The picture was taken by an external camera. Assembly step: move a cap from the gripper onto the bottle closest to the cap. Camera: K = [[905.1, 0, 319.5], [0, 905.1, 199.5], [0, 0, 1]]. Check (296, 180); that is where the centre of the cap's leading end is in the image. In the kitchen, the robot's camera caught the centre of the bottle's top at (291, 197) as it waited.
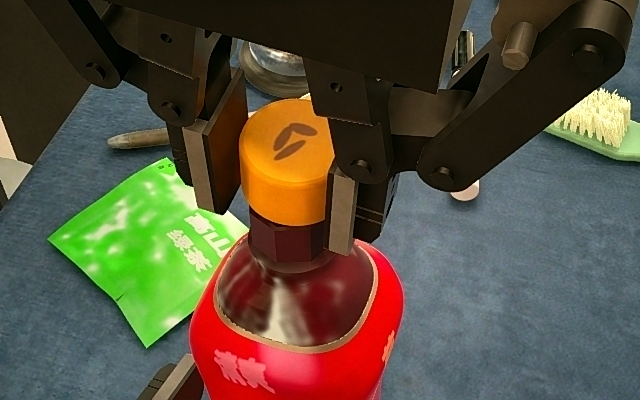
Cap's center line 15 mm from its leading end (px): (296, 146)
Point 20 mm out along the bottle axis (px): (288, 146)
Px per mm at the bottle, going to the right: 3.6
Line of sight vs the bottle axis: 42°
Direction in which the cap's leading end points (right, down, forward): [-0.01, 0.58, 0.82]
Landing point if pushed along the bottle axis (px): (297, 191)
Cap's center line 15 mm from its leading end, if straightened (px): (294, 141)
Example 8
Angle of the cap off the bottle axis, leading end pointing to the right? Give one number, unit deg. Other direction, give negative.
-1
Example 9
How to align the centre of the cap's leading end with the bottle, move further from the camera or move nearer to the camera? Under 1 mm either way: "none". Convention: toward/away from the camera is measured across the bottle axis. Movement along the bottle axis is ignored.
Nearer
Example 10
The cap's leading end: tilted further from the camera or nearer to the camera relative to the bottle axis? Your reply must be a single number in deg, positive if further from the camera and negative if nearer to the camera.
6
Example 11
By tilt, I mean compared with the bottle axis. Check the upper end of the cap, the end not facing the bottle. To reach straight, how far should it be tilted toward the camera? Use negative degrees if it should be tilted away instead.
-6°
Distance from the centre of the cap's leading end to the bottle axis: 3 mm
